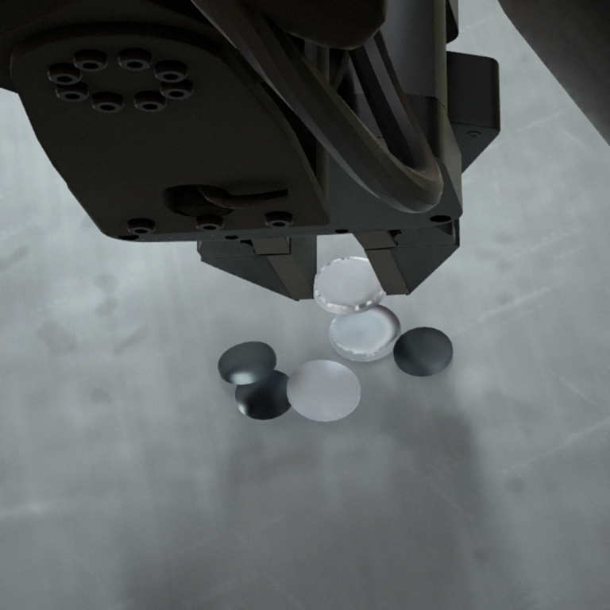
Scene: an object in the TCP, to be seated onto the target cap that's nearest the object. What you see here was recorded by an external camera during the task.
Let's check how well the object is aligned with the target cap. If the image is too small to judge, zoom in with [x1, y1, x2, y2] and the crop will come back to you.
[180, 220, 450, 490]
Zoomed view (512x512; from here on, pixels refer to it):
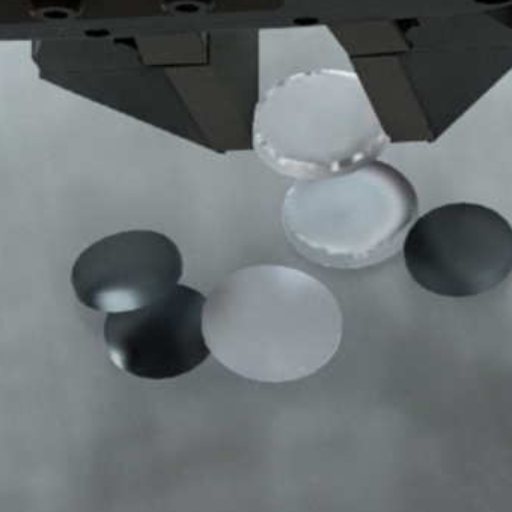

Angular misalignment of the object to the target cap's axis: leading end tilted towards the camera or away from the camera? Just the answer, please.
Towards

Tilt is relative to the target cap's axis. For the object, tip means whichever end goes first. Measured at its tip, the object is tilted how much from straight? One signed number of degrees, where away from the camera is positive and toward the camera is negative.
-4.0°

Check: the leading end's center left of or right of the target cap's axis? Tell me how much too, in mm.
2.5 mm left

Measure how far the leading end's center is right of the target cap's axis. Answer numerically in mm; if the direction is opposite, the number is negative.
-2.5

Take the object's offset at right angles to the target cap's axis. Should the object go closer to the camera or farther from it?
Farther
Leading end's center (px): (322, 130)
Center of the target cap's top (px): (349, 204)
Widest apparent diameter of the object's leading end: 143 px
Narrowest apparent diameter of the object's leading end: 98 px
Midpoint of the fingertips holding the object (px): (322, 49)
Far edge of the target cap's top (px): (343, 153)
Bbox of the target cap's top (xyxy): [281, 153, 418, 255]
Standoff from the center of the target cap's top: 26.9 mm
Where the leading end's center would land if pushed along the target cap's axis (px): (338, 260)
